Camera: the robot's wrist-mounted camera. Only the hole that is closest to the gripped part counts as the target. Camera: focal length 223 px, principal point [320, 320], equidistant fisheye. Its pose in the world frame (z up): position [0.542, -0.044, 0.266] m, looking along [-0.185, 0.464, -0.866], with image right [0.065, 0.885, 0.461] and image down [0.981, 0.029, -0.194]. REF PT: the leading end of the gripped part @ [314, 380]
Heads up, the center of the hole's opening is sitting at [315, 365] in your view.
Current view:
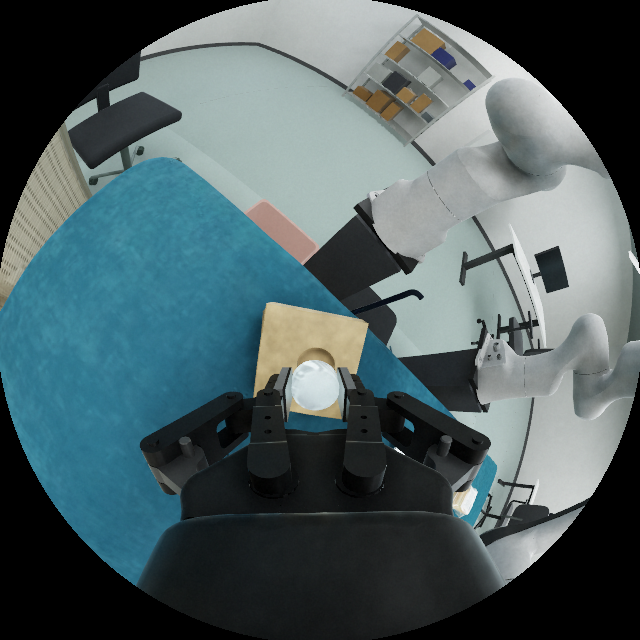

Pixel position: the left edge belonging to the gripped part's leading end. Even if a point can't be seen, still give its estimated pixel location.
[292, 380]

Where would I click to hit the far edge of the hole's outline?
[316, 383]

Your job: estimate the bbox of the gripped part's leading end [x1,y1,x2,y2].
[292, 359, 337, 400]

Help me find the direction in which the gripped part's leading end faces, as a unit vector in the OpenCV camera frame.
[-0.02, -0.14, 0.99]

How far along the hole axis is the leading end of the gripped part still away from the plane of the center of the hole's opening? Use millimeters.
Unclear at this size: probably 45 to 68 mm. A closer look would help.

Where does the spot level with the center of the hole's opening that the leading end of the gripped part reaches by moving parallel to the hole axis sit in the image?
[314, 355]

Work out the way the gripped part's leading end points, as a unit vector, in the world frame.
[-0.32, 0.44, -0.84]

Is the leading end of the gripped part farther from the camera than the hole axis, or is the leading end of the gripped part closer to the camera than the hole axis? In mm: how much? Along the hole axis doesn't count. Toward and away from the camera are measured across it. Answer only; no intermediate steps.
10.4 mm closer

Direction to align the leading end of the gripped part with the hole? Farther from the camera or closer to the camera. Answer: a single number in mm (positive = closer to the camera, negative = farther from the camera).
-10.4

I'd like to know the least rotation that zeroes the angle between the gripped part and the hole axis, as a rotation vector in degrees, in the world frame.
[0, 0, 0]

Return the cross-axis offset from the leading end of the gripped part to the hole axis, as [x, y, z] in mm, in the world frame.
[9.9, 1.9, -2.8]
